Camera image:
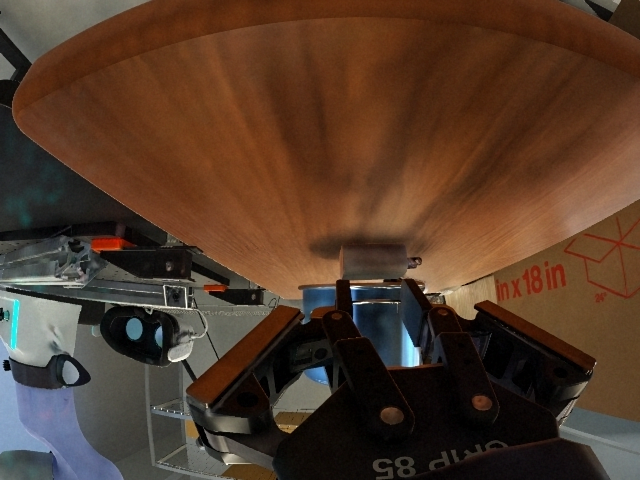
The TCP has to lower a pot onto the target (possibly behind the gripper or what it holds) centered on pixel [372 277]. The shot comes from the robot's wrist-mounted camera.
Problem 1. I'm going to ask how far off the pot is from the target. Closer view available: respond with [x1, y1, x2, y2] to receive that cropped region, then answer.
[230, 200, 440, 410]
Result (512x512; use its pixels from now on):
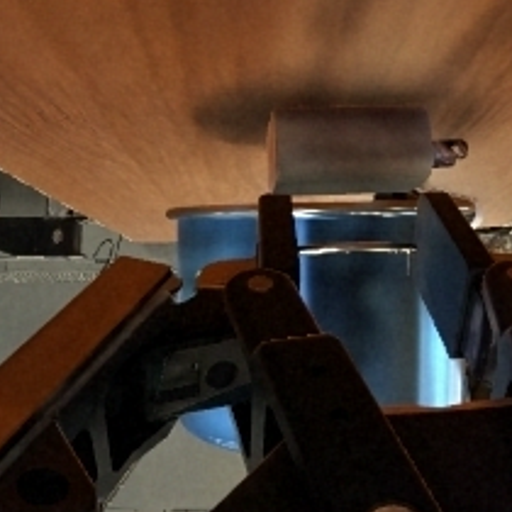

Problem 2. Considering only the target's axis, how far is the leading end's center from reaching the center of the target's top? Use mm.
5.3 mm

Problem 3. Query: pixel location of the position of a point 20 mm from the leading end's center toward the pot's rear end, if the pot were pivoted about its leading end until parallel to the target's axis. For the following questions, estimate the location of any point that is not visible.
(323, 271)

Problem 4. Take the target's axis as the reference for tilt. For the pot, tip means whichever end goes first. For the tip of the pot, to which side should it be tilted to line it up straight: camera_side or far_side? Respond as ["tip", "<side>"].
["tip", "far_side"]

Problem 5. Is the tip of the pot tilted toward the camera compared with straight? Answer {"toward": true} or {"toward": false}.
{"toward": true}

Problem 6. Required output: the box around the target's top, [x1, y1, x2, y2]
[268, 177, 433, 198]

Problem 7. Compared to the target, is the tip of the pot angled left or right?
Right.

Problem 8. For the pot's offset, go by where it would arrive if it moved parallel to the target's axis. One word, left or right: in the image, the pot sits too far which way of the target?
left

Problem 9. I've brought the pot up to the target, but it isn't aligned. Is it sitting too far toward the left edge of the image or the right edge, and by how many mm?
The left edge, 8.7 mm

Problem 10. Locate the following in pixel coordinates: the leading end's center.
(320, 208)

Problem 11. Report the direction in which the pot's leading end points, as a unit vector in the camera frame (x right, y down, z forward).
[0.00, -0.98, 0.19]

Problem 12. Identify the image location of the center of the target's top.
(347, 189)

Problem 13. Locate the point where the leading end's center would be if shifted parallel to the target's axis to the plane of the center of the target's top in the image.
(319, 191)

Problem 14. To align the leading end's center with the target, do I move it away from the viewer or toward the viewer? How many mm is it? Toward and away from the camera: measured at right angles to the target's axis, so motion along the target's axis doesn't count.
Unclear from this view: probably between 11.0 mm toward and 10.0 mm away. I'd look again from closer, or from another side.

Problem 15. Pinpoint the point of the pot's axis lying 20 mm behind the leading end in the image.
(321, 271)
